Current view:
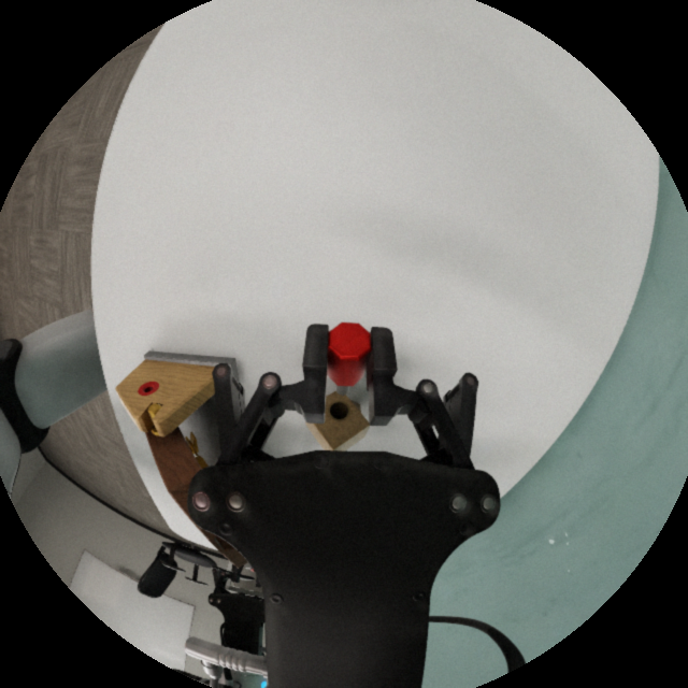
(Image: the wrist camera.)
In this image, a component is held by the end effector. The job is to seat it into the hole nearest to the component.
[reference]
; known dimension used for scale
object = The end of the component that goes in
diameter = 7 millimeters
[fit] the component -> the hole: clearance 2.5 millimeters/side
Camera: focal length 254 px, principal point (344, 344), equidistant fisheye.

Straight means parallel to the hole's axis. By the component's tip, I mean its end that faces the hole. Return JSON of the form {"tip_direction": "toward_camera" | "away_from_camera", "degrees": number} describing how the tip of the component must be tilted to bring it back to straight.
{"tip_direction": "toward_camera", "degrees": 9}
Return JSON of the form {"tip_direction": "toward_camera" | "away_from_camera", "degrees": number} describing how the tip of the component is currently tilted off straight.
{"tip_direction": "away_from_camera", "degrees": 9}
